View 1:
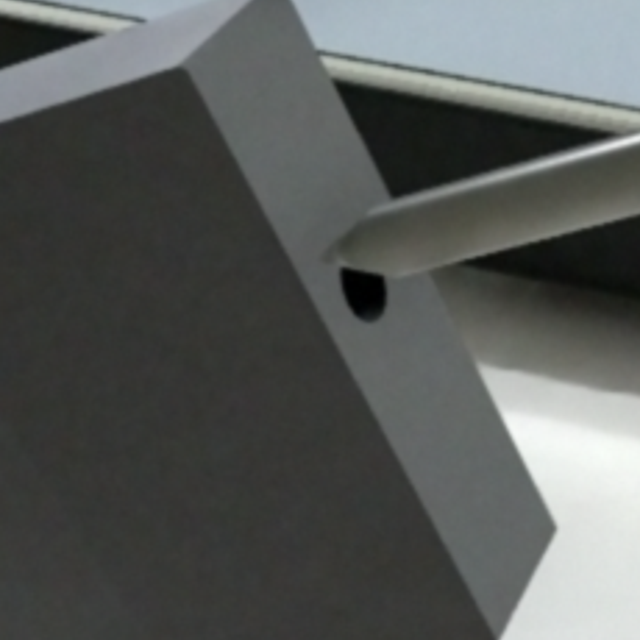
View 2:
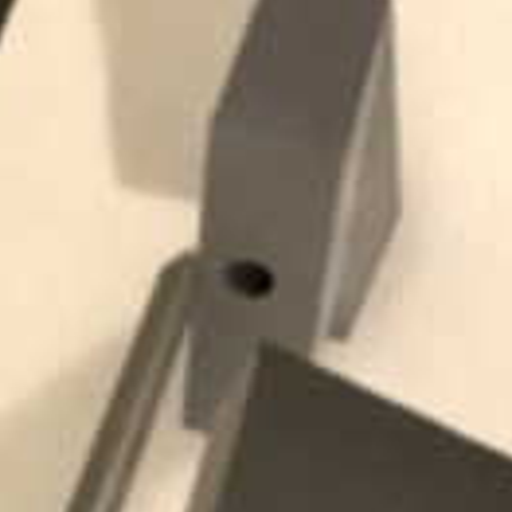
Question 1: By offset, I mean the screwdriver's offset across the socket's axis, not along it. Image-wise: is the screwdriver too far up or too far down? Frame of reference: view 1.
Too far up

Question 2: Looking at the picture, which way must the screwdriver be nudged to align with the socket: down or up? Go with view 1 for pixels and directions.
Down

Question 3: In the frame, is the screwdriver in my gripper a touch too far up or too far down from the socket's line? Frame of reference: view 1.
up

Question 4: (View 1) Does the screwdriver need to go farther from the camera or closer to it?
Farther from the camera, by 8.9 mm.
